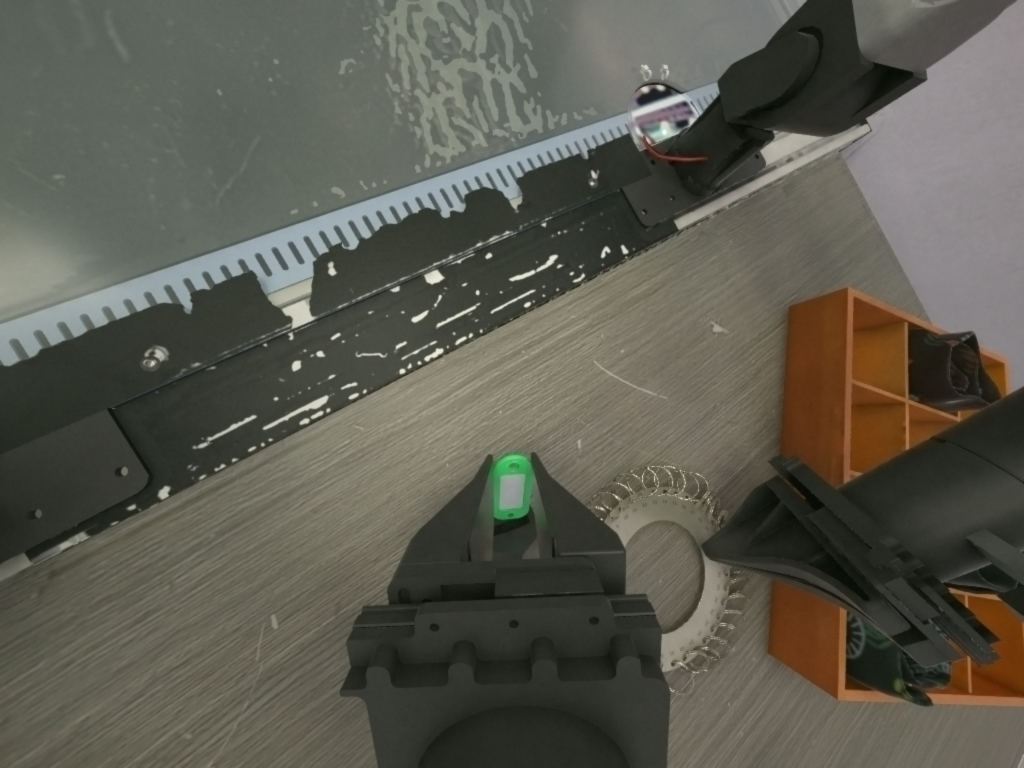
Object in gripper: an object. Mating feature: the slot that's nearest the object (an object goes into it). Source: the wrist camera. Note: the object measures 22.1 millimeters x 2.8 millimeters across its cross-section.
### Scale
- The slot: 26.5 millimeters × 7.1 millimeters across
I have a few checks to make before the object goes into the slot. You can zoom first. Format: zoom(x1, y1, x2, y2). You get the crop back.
zoom(430, 420, 580, 570)
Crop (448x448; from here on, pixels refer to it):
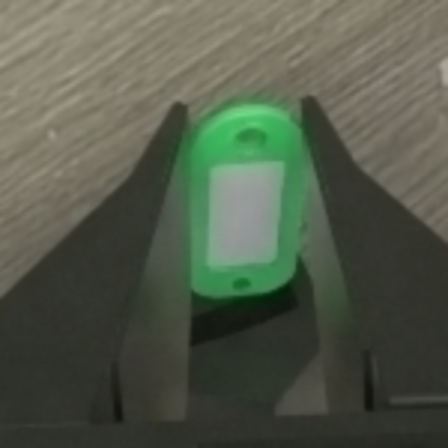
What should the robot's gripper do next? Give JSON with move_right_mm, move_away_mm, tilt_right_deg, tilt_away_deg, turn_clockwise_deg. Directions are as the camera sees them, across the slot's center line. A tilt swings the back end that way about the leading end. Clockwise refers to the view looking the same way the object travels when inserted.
{"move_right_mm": -0.7, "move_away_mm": 3.0, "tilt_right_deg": -5, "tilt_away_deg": 0, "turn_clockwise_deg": -12}
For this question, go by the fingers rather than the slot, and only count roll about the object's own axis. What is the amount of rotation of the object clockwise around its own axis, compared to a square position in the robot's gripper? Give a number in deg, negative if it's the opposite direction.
-7
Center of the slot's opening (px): (238, 315)
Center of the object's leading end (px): (239, 291)
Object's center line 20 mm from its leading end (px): (243, 224)
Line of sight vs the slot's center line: 36°
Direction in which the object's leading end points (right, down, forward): [-0.04, 0.86, 0.50]
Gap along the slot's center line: 11.7 mm
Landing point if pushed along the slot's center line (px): (242, 328)
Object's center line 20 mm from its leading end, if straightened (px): (234, 224)
